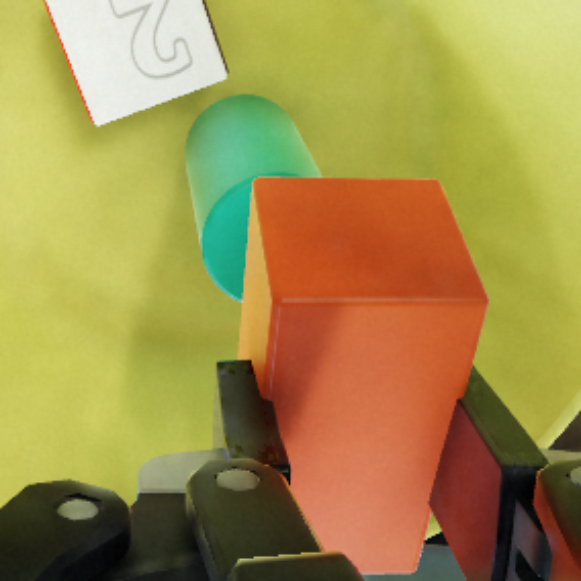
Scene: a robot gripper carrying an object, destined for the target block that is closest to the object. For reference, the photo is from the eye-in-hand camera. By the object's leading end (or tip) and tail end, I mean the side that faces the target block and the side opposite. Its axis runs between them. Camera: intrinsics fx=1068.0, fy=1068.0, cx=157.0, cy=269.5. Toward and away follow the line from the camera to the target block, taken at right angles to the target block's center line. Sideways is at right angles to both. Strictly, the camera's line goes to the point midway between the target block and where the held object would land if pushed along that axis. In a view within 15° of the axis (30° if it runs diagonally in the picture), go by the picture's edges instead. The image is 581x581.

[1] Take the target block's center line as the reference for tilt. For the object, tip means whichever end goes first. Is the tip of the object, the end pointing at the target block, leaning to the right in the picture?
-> Yes

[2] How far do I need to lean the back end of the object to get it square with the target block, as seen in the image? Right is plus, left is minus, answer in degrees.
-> 6°

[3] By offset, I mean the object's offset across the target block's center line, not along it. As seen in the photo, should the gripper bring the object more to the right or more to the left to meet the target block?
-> It should bring it more to the left.

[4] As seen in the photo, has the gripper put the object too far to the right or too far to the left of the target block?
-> It has put it too far to the right.

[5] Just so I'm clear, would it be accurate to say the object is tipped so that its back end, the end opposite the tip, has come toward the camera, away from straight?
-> No

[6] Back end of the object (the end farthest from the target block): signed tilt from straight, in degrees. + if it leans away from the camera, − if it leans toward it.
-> 14°

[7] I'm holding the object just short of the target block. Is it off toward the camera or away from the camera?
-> It's off away from the camera.

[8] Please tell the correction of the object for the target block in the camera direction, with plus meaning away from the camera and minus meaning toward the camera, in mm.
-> -3 mm

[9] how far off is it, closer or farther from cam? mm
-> farther, 3 mm
